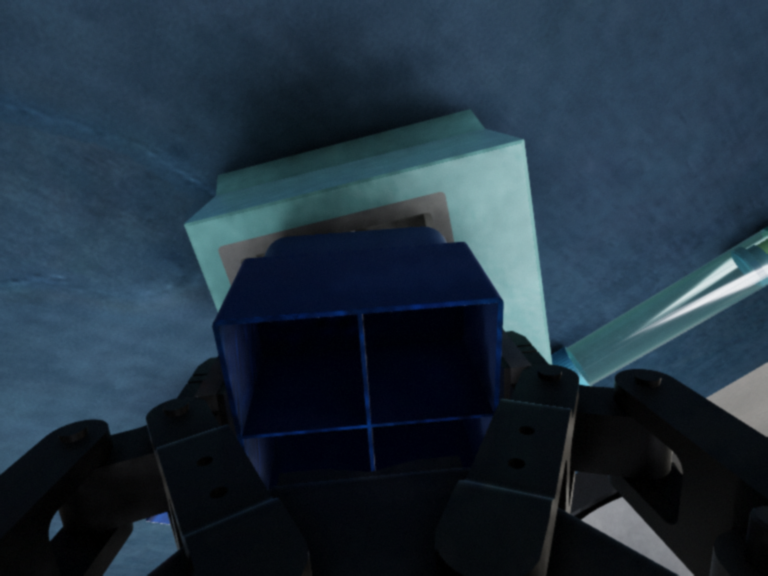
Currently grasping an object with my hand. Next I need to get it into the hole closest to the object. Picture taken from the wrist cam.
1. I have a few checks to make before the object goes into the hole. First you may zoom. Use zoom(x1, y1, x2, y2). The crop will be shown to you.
zoom(140, 40, 580, 480)
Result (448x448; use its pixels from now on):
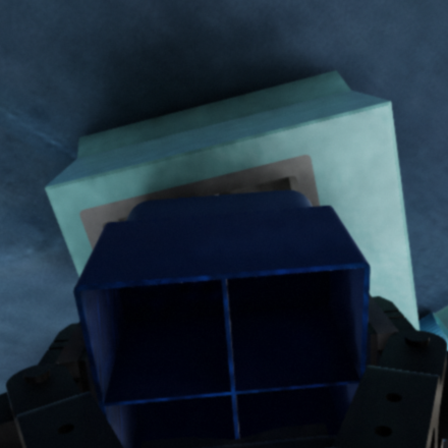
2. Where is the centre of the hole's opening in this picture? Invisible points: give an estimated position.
[223, 287]
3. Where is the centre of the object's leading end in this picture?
[225, 278]
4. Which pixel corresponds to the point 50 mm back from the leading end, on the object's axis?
[231, 368]
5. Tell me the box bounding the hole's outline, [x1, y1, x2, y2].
[101, 174, 330, 385]
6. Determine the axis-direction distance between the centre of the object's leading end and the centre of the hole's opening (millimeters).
4.3 mm
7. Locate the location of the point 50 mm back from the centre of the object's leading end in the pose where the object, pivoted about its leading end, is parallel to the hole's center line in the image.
[234, 359]
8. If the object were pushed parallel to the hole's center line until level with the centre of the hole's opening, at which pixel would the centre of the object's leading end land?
[225, 273]
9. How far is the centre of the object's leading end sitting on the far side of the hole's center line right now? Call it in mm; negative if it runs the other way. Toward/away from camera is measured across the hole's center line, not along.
-5.0
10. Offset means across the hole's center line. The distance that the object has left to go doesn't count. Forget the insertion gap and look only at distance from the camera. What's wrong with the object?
Too close to the camera.
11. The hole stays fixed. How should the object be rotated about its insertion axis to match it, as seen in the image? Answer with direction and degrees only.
counterclockwise 10 degrees
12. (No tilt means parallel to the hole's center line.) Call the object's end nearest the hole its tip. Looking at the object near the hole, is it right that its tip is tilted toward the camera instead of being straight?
Yes
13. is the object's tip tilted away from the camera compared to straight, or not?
no
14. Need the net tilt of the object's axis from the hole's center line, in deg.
3 degrees
